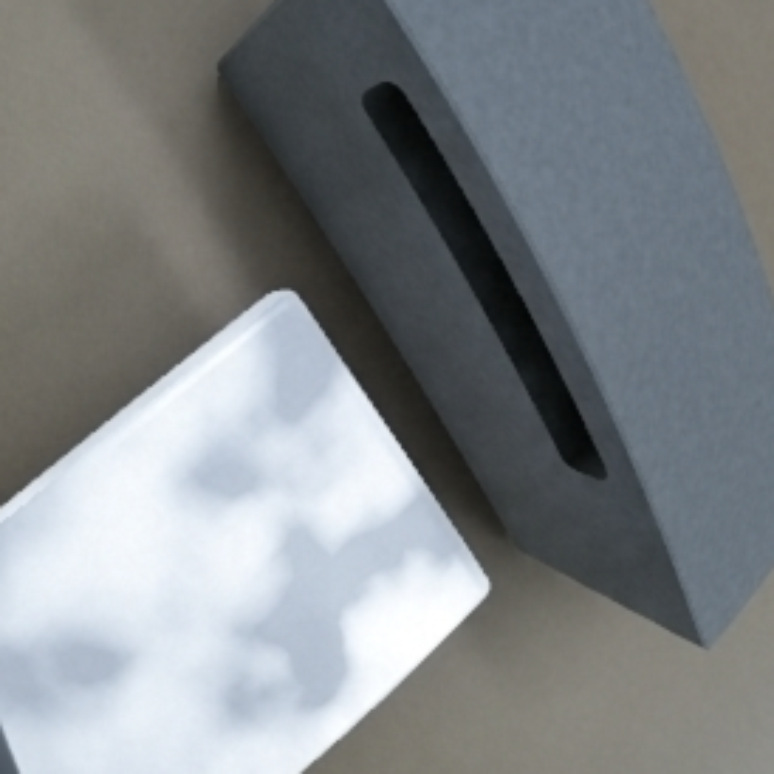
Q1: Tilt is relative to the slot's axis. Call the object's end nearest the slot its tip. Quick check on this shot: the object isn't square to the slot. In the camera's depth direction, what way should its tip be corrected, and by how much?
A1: Toward the camera, 4.9°
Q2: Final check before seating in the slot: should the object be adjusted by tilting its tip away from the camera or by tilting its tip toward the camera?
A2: It should be adjusted by tilting its tip 4.9° toward the camera.
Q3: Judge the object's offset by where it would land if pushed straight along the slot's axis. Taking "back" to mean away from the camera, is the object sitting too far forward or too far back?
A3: too far back
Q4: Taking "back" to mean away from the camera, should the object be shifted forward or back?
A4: forward
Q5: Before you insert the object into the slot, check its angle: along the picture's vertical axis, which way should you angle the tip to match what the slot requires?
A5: Down
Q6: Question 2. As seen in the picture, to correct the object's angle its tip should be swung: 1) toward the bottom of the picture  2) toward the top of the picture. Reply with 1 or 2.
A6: 1
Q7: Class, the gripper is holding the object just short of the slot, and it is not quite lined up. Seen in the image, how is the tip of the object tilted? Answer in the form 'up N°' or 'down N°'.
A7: up 2.6°
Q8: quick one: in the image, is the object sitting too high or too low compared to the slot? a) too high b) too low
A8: b
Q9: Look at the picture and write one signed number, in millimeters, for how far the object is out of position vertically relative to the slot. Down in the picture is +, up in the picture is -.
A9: +5.7 mm
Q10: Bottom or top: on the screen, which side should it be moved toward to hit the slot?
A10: top
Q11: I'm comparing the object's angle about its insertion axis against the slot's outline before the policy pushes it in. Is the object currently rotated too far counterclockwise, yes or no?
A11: Yes.
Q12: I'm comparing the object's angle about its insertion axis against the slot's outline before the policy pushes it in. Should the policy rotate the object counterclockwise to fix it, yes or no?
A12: No.
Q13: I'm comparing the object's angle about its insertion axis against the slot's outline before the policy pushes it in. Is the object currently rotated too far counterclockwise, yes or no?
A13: Yes.
